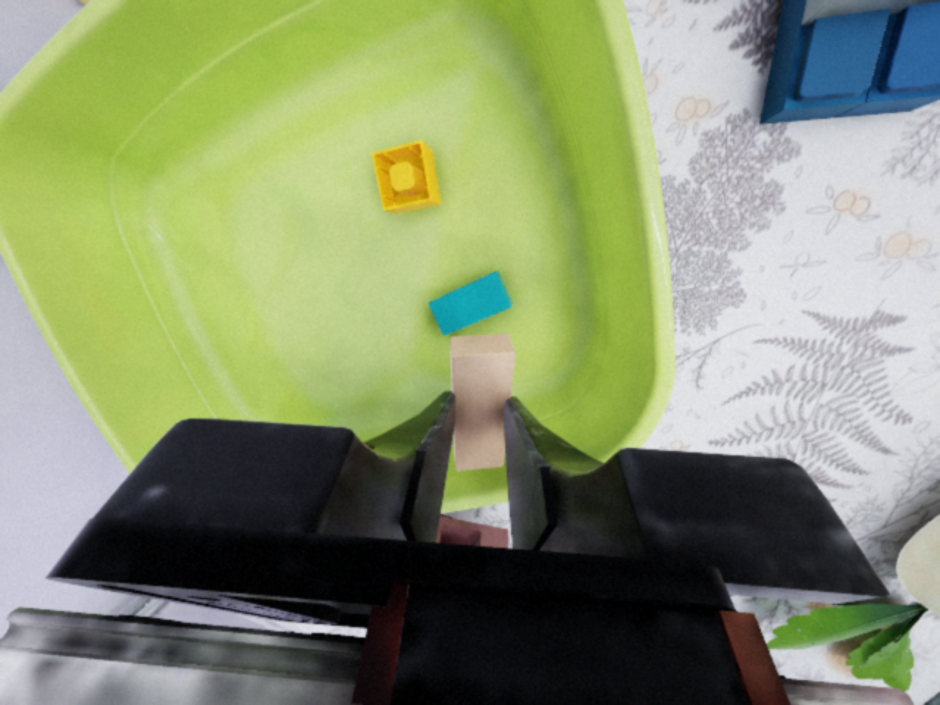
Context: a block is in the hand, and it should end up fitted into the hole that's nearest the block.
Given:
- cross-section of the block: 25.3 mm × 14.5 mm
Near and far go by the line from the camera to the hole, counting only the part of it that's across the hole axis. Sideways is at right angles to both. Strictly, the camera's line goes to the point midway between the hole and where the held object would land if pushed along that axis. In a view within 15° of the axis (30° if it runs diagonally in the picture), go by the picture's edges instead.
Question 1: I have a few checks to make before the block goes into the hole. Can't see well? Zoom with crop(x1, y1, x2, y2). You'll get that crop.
crop(330, 280, 660, 610)
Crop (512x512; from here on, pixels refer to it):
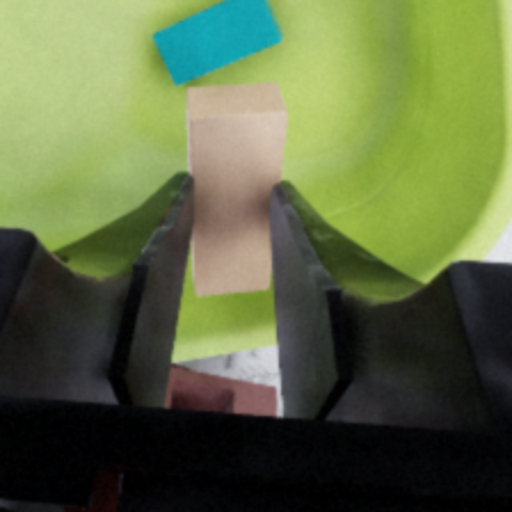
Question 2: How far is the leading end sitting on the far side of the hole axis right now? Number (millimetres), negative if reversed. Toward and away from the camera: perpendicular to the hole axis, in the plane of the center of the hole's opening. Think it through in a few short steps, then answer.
Leading end at (229, 276), hole at (202, 403)
Gap along the axis ≈ 79.6 mm
Pushed straight in, it lands at (185, 390)
Its miss has a component of 4.1 px further from the camera
Scale that way ≈ 2.31 px/mm
Offset = 4.1 / 2.31 = 1.8 mm
Final answer: 1.8
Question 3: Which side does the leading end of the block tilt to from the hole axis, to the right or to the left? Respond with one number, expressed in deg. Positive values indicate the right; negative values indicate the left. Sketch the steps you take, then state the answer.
Leading end at (229, 276)
50 mm back along its center line: (233, 169)
If it were straight, that would be at (270, 170)
The difference has a component of 34.0 px to the left
At about 3.45 px/mm, that's 34.0 / 3.45 = 9.9 mm
Its tail end leans asin(9.9 / 50) = 11° that way, so its leading end points to the right
Final answer: 11
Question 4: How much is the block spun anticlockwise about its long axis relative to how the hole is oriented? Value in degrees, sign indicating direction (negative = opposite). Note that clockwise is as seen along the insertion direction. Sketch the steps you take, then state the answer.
Across its leading end, its midline runs from (193, 279) to (265, 272)
Matched to the hole, that would run from (193, 273) to (266, 278)
So it's rolled about 11° anticlockwise
Final answer: 11
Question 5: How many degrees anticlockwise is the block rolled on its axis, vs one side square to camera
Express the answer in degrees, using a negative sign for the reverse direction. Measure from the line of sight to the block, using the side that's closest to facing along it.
9
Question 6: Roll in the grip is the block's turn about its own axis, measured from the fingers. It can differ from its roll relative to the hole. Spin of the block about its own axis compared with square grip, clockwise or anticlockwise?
anticlockwise
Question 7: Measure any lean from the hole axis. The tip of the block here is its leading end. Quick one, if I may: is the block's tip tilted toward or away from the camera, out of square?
Away
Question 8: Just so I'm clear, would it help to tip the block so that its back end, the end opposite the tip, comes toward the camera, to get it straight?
No
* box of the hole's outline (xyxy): [168, 378, 234, 429]
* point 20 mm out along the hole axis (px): (213, 379)
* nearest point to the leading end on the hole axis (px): (251, 290)
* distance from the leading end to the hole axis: 9.0 mm
